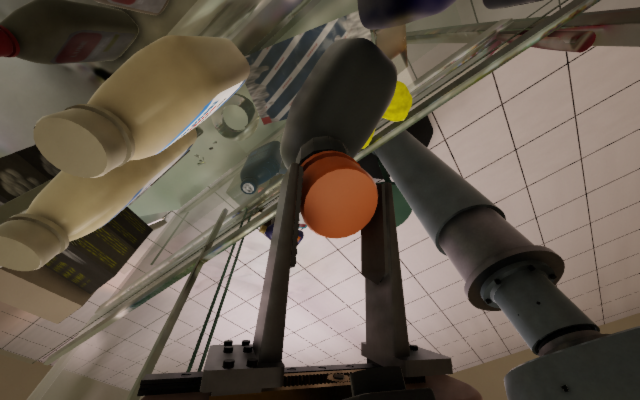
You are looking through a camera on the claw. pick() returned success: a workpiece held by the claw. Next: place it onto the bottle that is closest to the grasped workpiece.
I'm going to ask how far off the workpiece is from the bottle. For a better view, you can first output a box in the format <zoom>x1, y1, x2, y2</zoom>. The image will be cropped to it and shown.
<zoom>280, 150, 390, 260</zoom>
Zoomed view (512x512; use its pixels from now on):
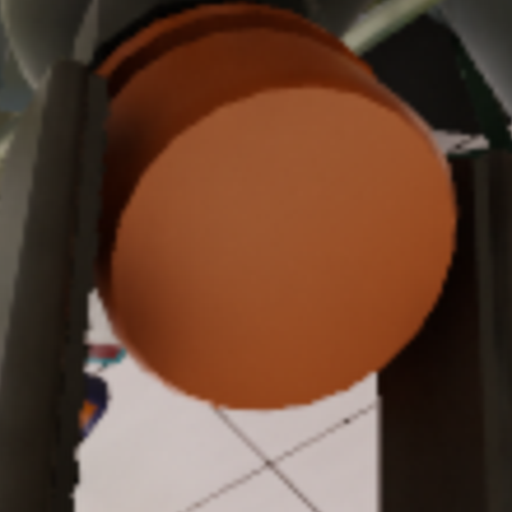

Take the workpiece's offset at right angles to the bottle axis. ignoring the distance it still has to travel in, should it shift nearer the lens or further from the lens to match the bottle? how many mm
nearer the lens, 3.4 mm

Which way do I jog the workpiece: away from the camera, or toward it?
toward

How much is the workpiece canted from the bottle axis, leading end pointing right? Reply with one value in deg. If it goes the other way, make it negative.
-11

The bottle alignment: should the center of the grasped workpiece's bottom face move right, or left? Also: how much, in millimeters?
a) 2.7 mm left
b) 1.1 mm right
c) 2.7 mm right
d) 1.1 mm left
d

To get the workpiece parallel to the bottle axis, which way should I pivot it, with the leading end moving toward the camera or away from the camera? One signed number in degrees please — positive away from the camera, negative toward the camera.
-7

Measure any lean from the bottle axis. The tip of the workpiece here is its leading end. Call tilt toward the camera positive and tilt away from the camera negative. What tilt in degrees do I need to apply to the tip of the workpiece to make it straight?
+7°

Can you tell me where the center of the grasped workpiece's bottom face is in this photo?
(226, 171)

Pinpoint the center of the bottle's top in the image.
(212, 132)

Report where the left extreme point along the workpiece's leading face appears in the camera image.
(59, 209)

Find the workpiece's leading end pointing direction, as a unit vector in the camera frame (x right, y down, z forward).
[-0.22, -0.40, 0.89]

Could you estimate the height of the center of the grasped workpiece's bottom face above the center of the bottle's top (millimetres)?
5.3 mm

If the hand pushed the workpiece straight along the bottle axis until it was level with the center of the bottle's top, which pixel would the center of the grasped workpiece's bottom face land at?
(223, 152)

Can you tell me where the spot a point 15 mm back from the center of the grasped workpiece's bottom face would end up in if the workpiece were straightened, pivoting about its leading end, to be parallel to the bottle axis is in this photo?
(235, 230)
